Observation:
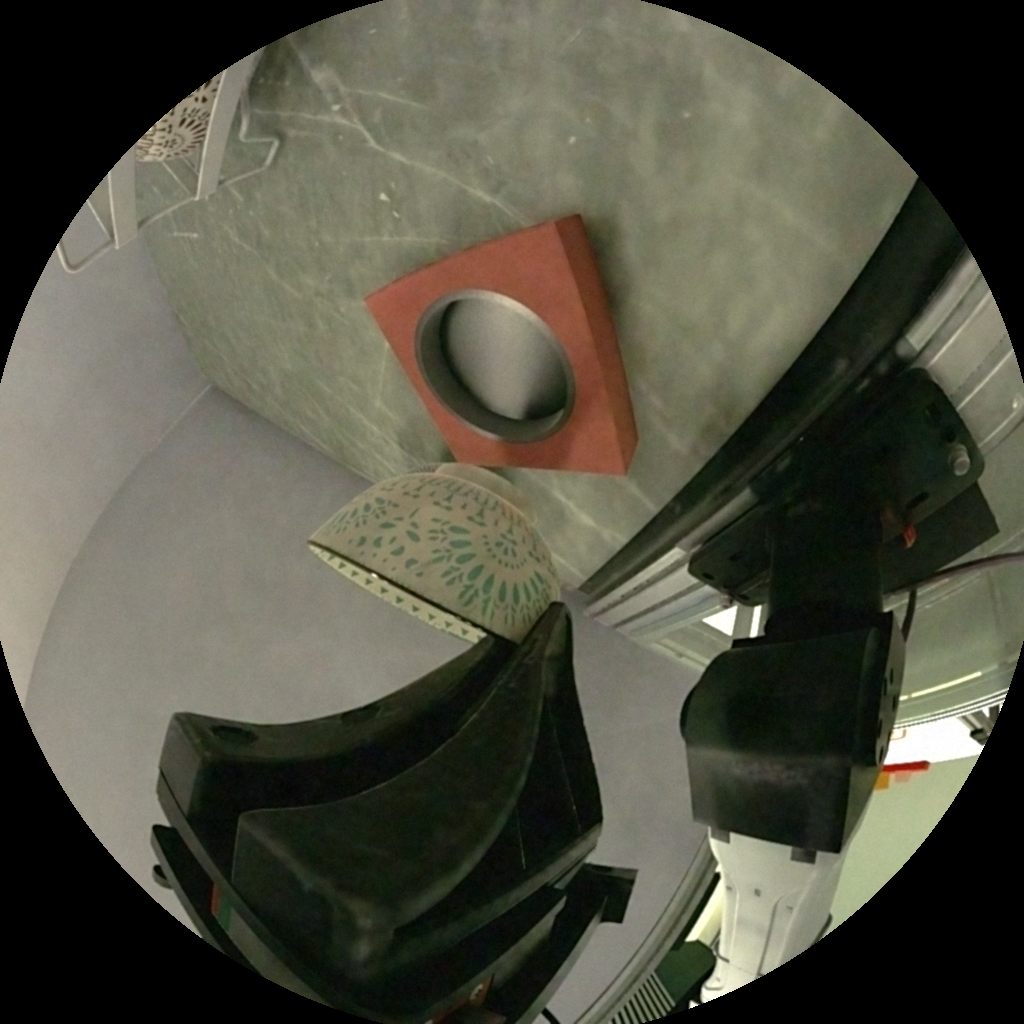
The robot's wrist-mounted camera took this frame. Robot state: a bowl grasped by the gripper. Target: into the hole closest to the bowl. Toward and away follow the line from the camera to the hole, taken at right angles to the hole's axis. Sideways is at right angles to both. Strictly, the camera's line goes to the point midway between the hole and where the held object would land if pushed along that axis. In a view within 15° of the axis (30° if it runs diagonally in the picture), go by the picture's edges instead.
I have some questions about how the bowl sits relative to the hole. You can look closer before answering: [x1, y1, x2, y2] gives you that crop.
[220, 170, 760, 710]
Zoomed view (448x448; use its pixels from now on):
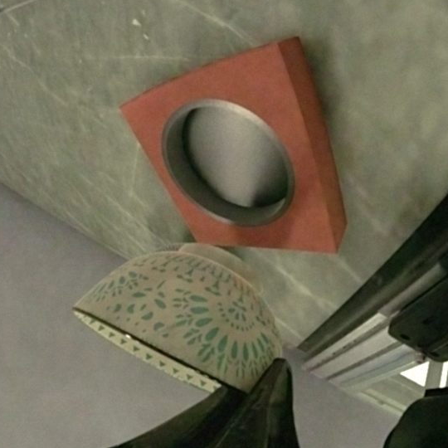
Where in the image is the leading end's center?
(220, 271)
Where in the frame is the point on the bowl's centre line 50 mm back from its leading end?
(180, 349)
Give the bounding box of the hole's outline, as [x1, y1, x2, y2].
[166, 106, 288, 222]
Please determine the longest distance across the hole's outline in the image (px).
137 px
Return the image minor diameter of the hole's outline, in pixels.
98 px
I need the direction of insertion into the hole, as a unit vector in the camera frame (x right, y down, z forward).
[0.45, -0.75, 0.49]
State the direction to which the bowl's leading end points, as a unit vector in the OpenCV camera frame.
[0.39, -0.82, 0.41]
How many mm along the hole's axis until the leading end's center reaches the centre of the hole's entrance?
41.0 mm
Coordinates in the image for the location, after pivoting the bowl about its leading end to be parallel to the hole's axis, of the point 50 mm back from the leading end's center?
(173, 343)
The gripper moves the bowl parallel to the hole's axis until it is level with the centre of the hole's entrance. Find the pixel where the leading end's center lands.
(251, 225)
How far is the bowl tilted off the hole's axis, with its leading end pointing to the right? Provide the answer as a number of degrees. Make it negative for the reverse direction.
-6
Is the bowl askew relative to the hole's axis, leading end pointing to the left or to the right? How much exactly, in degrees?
Left, 6°
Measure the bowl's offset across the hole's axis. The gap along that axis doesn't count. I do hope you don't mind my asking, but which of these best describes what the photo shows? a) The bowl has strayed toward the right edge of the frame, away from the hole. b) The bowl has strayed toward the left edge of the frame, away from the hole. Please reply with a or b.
a
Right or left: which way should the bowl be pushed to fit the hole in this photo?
It should be pushed to the left.
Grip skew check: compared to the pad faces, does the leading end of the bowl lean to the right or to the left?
Right
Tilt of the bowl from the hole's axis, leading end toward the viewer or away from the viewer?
Toward
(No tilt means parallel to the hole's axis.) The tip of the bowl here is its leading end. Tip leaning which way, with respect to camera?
Toward the camera.
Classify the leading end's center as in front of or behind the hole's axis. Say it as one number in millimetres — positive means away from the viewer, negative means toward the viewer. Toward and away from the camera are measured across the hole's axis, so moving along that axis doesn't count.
24.5
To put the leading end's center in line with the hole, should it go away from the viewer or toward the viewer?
Toward
